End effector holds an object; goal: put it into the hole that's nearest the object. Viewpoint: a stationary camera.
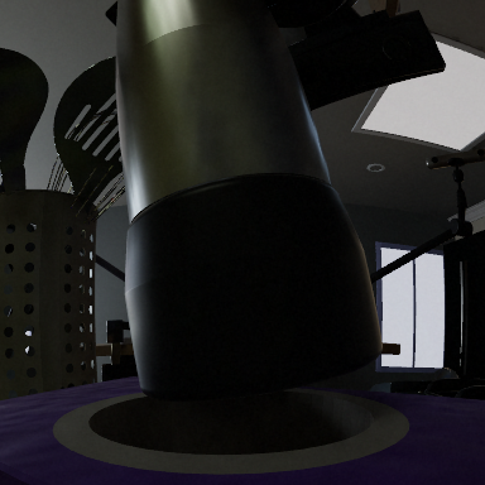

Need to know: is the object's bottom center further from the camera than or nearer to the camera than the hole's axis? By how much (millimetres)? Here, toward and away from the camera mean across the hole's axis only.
6.9 mm further
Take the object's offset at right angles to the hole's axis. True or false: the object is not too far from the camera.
False
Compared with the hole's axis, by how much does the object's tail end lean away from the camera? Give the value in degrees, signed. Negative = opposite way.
-4
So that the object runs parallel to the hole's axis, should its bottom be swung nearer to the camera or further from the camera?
nearer
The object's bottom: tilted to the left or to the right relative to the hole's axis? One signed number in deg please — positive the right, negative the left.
10
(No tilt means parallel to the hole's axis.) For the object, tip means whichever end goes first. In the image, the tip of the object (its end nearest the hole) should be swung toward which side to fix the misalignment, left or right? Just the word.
left
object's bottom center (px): (261,367)
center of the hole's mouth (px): (230,409)
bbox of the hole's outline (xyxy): [88, 389, 373, 454]
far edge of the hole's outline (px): (235,389)
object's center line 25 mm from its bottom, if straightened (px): (261,252)
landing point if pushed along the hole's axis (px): (261,403)
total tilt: 11°
